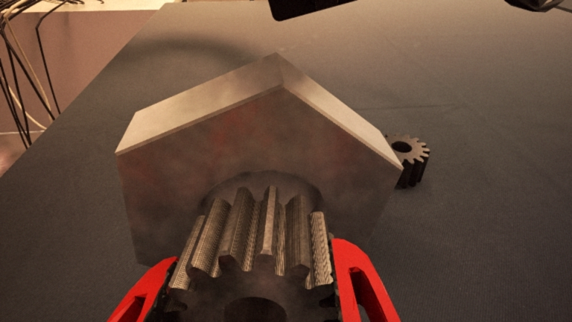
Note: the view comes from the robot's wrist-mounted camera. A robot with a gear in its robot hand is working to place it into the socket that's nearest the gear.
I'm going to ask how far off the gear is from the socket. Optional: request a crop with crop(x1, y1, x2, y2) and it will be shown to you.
crop(90, 72, 340, 322)
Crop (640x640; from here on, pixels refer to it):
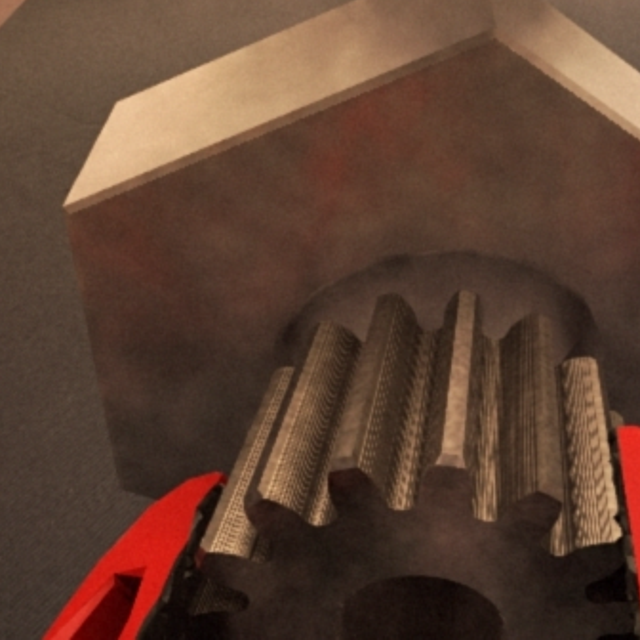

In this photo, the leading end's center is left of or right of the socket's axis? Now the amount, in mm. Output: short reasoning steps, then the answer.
Leading end at (443, 439), socket at (440, 378)
Gap along the axis ≈ 12.7 mm
Pushed straight in, it lands at (437, 359)
Its miss has a component of 1.7 px left
Scale that way ≈ 7.65 px/mm
Offset = 1.7 / 7.65 = 0.2 mm
Answer: Left, 0.2 mm

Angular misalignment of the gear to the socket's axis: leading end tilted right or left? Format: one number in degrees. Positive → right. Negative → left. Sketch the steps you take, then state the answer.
Leading end at (443, 439)
20 mm back along its center line: (427, 584)
If it were straight, that would be at (456, 605)
The difference has a component of 26.9 px left
At about 10.38 px/mm, that's 26.9 / 10.38 = 2.6 mm
Its tail end leans asin(2.6 / 20) = 7° that way, so its leading end points right
Answer: 7

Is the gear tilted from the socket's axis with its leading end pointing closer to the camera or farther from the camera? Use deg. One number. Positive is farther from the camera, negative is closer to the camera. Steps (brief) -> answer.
If it were straight, the gear would be seen about 52° from end-on
It's seen about 42° from end-on
Its tail end leans 52 - 42 = 10° closer to the camera, so its leading end points farther from the camera
Answer: 10

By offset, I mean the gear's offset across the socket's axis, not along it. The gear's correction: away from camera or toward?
Away from the camera.

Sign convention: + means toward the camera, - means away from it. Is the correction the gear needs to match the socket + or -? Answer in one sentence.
The correction is -.
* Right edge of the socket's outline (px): (604, 363)
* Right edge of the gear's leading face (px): (623, 437)
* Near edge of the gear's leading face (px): (436, 285)
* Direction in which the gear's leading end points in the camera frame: [0.02, -0.46, 0.89]
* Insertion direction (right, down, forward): [-0.12, -0.61, 0.78]
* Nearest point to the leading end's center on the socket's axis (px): (446, 458)
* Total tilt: 13°
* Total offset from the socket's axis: 3.6 mm
